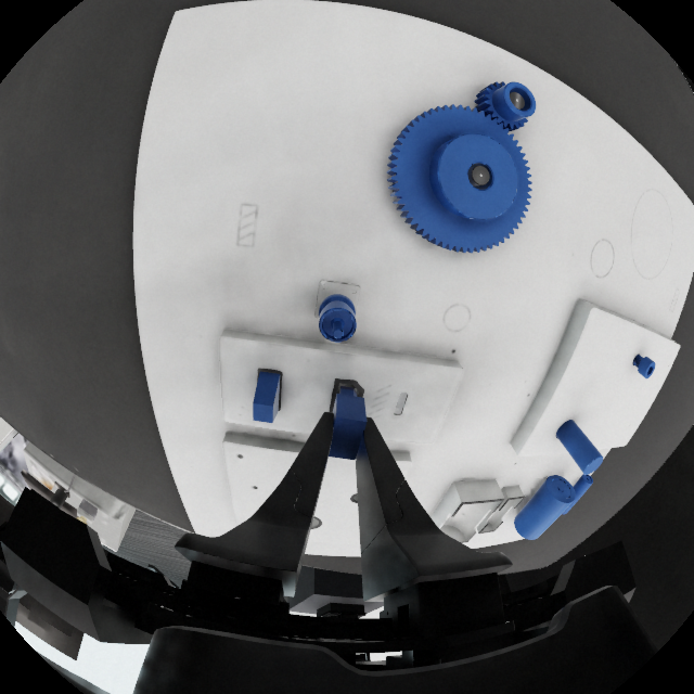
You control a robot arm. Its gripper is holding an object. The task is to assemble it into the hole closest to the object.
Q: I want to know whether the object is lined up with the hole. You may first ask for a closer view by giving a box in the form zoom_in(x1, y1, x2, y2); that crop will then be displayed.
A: zoom_in(300, 350, 420, 470)
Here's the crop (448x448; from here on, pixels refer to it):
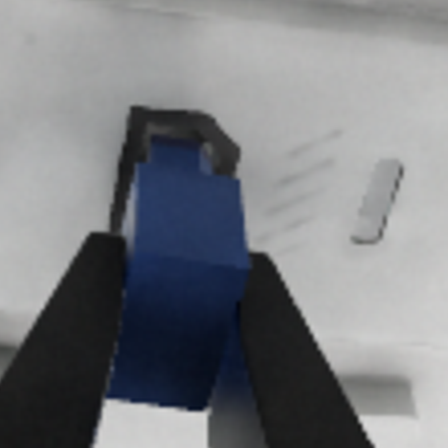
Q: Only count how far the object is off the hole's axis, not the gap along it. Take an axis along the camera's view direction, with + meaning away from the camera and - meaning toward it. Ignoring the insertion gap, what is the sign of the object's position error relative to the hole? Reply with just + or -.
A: -
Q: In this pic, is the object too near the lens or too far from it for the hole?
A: Too near
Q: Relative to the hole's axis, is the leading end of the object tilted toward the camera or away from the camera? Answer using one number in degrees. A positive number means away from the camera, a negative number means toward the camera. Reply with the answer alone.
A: 3.1
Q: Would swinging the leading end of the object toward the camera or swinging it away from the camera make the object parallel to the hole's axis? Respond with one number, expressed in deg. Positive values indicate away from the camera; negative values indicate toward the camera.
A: -3.1
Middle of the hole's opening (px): (173, 187)
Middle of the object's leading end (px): (169, 194)
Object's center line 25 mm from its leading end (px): (171, 325)
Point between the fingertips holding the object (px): (162, 269)
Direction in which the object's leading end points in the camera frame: [-0.01, -0.40, 0.92]
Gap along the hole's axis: 3.6 mm
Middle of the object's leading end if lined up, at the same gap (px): (174, 204)
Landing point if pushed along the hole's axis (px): (168, 177)
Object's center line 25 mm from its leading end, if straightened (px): (178, 334)
